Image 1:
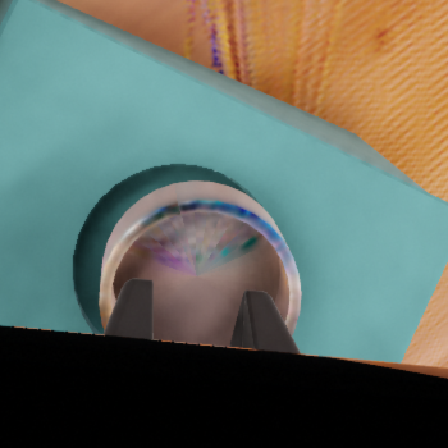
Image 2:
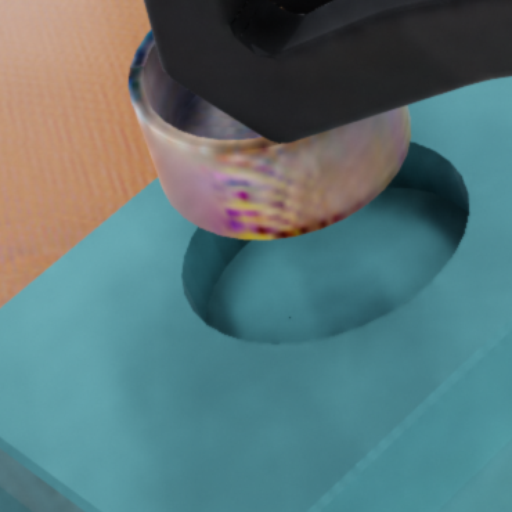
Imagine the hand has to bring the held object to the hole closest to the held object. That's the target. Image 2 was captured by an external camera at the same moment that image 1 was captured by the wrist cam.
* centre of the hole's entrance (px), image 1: (178, 268)
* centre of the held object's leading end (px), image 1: (196, 272)
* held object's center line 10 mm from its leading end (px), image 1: (199, 293)
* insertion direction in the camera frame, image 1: [-0.16, -0.02, 0.99]
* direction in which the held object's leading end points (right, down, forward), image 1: [-0.10, -0.17, 0.98]
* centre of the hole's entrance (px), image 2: (322, 235)
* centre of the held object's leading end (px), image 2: (283, 145)
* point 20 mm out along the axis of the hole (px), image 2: (260, 91)
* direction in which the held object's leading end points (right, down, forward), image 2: [0.27, 0.71, 0.66]
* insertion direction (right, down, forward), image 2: [0.37, 0.76, 0.54]
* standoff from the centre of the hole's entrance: 11.6 mm
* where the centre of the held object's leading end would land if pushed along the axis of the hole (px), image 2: (318, 226)
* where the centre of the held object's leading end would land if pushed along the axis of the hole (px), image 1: (187, 262)
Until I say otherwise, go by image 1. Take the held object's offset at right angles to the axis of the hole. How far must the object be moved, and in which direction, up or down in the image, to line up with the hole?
1.0 mm down
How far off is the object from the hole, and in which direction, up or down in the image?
1.0 mm up
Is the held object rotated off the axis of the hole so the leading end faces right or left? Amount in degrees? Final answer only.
right, 4°
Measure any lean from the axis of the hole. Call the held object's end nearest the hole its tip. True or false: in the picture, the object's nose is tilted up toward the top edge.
True
